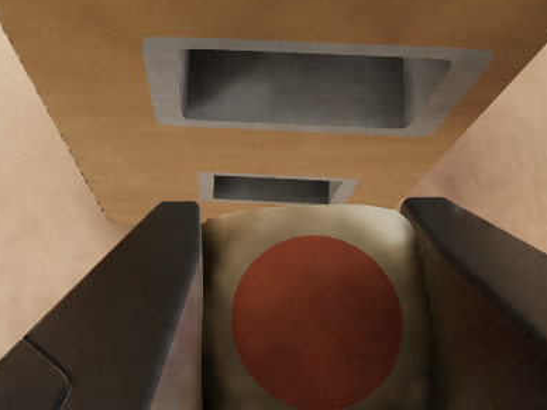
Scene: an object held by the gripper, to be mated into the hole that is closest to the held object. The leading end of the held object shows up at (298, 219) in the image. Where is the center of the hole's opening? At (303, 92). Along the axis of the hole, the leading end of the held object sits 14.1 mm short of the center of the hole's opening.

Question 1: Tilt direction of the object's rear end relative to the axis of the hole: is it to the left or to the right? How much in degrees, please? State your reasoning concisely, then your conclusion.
Leading end at (298, 219)
10 mm back along its center line: (305, 322)
If it were straight, that would be at (296, 321)
The difference has a component of 9.7 px to the right
At about 10.41 px/mm, that's 9.7 / 10.41 = 0.9 mm
Its rear end leans asin(0.9 / 10) = 5° that way, so its leading end points to the left
=> right, 5 degrees
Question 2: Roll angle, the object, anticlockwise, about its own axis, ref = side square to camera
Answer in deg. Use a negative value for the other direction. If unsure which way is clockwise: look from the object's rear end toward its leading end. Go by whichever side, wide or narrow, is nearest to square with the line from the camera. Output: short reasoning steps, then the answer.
Across its leading end, its midline runs from (194, 224) to (402, 215)
Square to the camera, that would run from (194, 225) to (404, 214)
So it's rolled about 5° clockwise
=> -5
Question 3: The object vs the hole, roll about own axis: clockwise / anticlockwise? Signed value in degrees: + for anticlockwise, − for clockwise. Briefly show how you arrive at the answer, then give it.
Across its leading end, its midline runs from (194, 224) to (402, 215)
Matched to the hole, that would run from (194, 224) to (403, 215)
So it's rolled about 0°
=> 0
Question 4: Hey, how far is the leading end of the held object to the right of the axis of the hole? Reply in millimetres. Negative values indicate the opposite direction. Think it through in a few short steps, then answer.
Leading end at (298, 219), hole at (303, 92)
Gap along the axis ≈ 14.1 mm
Pushed straight in, it lands at (300, 85)
Its miss has a component of 2.6 px to the left
Scale that way ≈ 9.63 px/mm
Offset = 2.6 / 9.63 = 0.3 mm
=> -0.3
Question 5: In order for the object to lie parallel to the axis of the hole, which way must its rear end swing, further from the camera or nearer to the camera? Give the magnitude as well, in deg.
nearer, 1 degree
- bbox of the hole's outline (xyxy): [175, 47, 457, 129]
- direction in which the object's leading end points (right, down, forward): [-0.03, -0.96, 0.29]
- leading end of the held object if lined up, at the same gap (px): (300, 224)
